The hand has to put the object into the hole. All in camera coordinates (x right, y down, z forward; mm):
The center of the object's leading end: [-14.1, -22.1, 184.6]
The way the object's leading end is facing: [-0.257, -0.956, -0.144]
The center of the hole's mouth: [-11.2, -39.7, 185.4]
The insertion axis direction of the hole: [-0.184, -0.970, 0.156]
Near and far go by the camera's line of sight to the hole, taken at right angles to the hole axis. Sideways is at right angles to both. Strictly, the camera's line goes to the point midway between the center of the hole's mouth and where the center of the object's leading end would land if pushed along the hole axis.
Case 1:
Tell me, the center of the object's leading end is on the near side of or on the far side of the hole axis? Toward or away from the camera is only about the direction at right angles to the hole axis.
far side
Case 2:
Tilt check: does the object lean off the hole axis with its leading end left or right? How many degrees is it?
5 degrees left
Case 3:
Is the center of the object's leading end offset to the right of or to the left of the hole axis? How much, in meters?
0.0061 m left
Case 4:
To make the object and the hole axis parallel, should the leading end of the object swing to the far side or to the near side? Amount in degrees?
17 degrees to the far side
